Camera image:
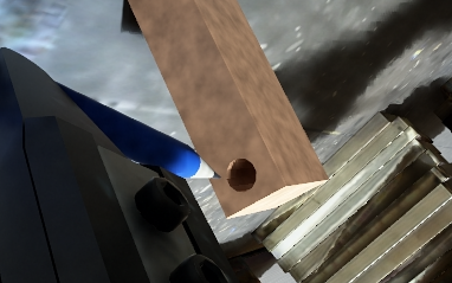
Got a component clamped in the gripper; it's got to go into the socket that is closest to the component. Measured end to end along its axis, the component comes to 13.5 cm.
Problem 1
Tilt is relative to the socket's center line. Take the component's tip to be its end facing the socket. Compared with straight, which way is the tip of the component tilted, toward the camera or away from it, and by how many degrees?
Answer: Toward the camera, 4°
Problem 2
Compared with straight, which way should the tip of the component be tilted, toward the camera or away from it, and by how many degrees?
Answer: Away from the camera, 4°
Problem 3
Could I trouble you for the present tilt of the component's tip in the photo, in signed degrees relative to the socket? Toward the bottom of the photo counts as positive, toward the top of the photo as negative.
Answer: +17°
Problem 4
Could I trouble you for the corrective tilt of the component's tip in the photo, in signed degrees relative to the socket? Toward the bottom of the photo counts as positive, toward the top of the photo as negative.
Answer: -17°
